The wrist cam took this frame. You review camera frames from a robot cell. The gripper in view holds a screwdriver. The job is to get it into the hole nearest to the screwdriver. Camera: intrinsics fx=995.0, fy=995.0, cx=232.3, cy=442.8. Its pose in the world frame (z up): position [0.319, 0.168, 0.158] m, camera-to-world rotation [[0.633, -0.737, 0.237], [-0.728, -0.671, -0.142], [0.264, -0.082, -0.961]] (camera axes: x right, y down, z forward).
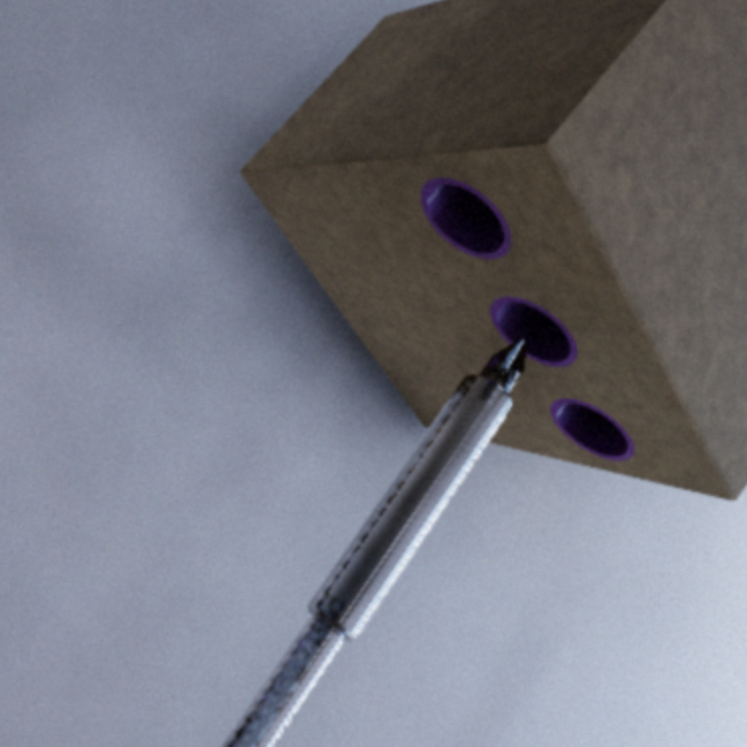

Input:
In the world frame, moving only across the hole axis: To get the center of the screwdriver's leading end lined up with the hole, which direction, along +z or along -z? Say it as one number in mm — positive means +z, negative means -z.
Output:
-5

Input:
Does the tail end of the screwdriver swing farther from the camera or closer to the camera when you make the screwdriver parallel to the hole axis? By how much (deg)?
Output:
Closer, 2°

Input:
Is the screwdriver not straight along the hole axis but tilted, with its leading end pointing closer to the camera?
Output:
Yes

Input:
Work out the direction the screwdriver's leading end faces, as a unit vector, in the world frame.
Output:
[1.00, 0.08, 0.02]

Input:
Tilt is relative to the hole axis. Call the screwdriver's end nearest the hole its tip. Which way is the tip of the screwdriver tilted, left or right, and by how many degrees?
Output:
Left, 4 degrees

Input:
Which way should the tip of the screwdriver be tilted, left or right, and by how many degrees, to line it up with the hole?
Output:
Right, 4 degrees

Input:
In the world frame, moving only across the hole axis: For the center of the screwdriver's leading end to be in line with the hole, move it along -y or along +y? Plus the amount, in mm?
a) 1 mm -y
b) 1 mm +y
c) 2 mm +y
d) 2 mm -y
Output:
d

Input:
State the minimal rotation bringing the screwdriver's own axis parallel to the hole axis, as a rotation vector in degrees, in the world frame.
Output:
[0, 1, -4]

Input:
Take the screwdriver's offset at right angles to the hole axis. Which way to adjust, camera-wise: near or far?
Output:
Far.

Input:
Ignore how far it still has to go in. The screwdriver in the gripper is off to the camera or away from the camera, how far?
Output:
To the camera, 5 mm.
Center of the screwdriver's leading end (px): (523, 340)
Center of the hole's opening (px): (532, 332)
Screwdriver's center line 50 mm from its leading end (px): (361, 579)
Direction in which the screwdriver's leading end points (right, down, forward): [0.58, -0.79, 0.21]

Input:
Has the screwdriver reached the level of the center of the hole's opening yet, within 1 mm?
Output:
No
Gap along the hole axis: 5 mm
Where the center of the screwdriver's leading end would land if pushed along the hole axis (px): (540, 318)
